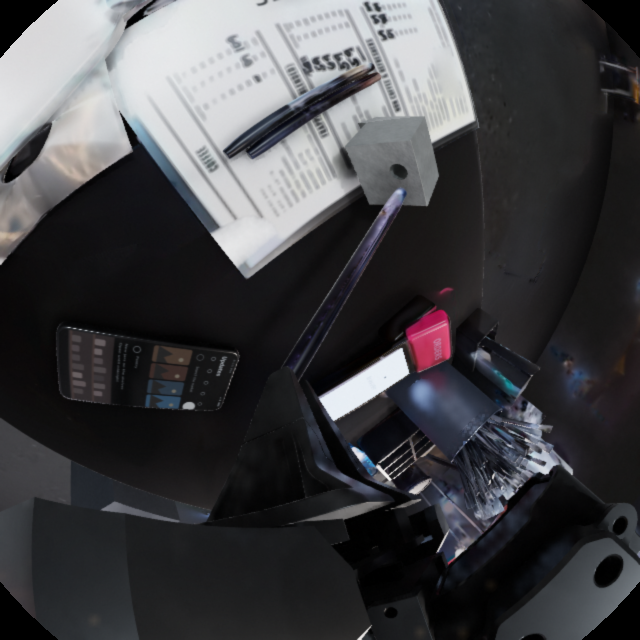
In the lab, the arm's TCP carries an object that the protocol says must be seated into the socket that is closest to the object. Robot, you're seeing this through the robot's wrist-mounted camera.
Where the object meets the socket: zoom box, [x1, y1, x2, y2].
[350, 130, 450, 230]
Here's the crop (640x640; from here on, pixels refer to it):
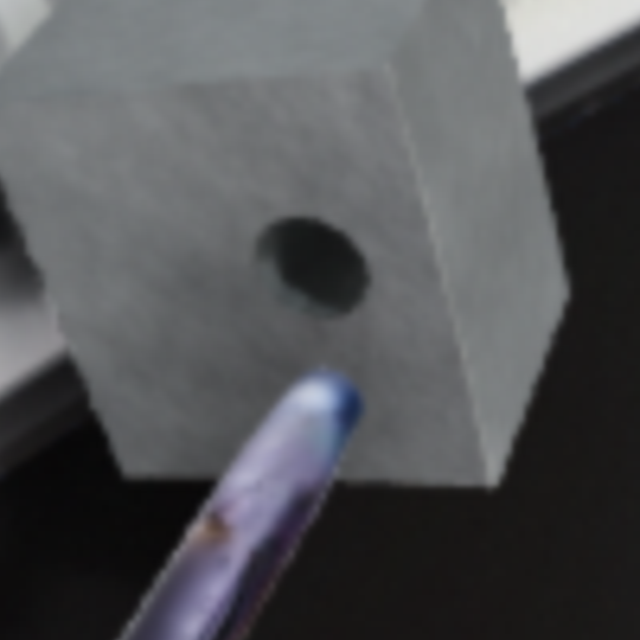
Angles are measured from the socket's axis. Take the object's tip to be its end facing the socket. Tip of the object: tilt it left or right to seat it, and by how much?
Left by 3°
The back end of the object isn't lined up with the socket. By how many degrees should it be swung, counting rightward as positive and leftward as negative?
+3°
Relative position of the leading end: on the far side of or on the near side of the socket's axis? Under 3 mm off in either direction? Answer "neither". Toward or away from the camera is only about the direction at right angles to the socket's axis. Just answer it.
Far side
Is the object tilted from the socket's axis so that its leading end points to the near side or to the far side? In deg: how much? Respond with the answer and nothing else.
2 deg to the near side
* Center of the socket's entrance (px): [310, 268]
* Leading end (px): [330, 396]
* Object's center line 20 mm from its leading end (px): [261, 508]
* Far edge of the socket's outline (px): [289, 310]
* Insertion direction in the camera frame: [0.46, -0.83, 0.33]
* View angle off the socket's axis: 37 deg
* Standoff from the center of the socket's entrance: 6.7 mm
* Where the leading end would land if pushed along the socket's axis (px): [347, 361]
